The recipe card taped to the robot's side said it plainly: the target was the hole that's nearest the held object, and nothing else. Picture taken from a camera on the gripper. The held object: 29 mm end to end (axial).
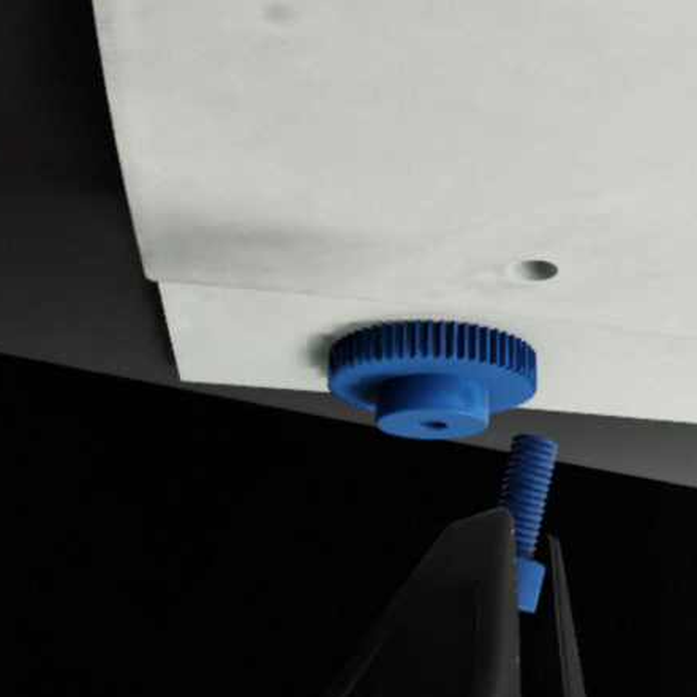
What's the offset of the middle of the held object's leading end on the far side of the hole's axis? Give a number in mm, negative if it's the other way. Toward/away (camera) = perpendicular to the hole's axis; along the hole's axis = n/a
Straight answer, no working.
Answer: -4.9

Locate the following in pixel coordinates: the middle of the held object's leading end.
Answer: (535, 441)

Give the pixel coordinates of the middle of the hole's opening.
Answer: (534, 271)

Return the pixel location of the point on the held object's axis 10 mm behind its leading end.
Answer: (522, 497)

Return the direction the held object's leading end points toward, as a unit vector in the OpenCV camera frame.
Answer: [0.23, -0.95, 0.23]

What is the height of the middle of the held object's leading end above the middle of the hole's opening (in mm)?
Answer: 34.6

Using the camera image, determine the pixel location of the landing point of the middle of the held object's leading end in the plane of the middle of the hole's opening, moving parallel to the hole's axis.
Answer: (532, 260)
